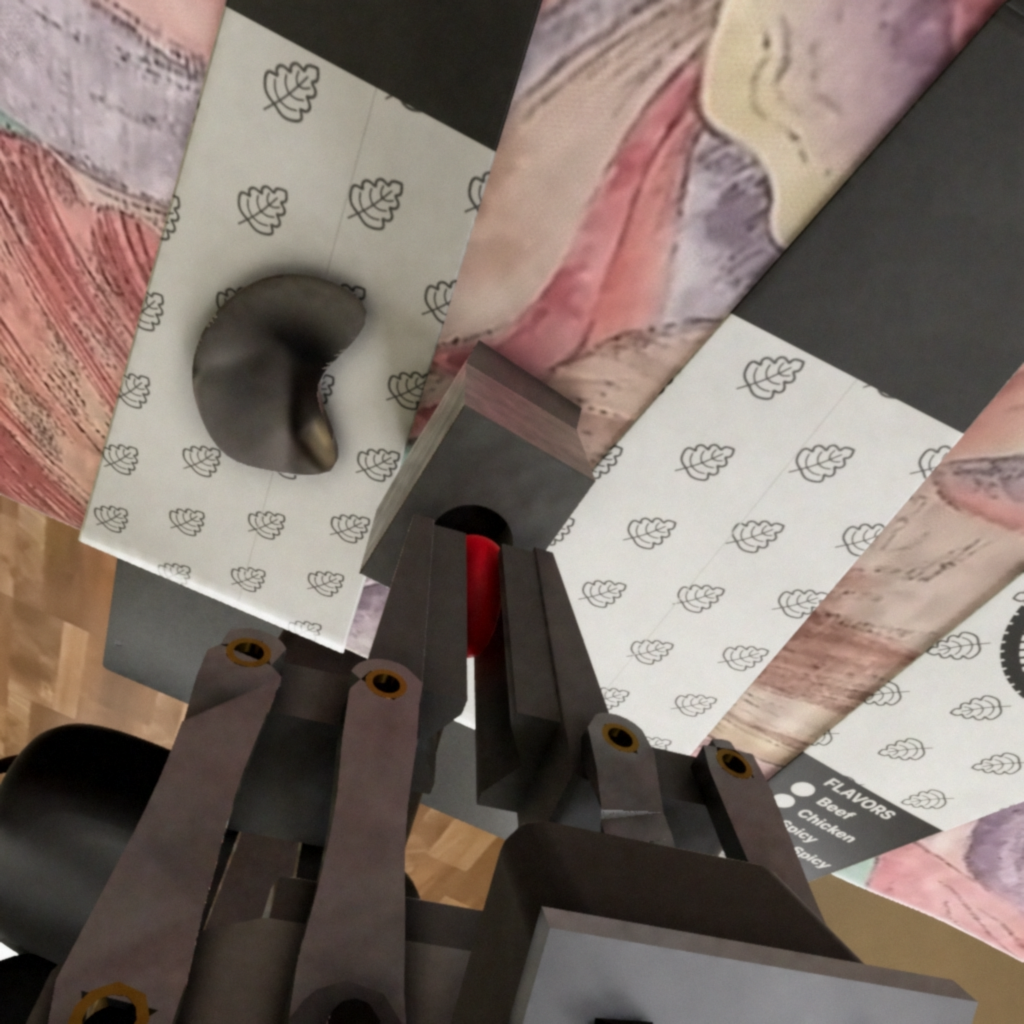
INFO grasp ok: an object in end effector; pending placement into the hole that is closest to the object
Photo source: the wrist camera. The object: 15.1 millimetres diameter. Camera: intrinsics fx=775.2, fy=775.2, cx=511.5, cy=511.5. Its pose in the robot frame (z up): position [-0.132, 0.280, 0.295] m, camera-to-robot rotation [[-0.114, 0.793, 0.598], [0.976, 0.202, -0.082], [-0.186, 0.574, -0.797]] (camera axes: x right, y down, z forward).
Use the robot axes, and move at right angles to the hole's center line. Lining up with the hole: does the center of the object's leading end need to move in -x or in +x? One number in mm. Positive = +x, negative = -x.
1
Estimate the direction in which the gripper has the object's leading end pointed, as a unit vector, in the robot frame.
[0.10, -0.20, -0.97]
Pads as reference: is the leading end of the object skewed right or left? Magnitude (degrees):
0.4 deg right
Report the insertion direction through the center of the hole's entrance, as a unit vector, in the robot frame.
[0.22, -0.20, -0.96]
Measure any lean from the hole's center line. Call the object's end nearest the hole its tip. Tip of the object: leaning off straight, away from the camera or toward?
Toward
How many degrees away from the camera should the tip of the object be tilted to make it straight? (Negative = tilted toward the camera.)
6.5°
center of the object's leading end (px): (472, 560)
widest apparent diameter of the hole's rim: 85 px
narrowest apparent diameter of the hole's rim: 75 px
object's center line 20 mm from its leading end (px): (470, 614)
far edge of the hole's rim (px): (470, 580)
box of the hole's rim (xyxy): [428, 504, 513, 580]
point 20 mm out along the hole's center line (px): (470, 584)
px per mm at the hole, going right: 4.1
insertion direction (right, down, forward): [-0.04, -0.42, 0.91]
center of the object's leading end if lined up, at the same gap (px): (470, 563)
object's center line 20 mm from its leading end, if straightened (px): (472, 606)
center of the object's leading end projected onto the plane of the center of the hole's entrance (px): (472, 541)
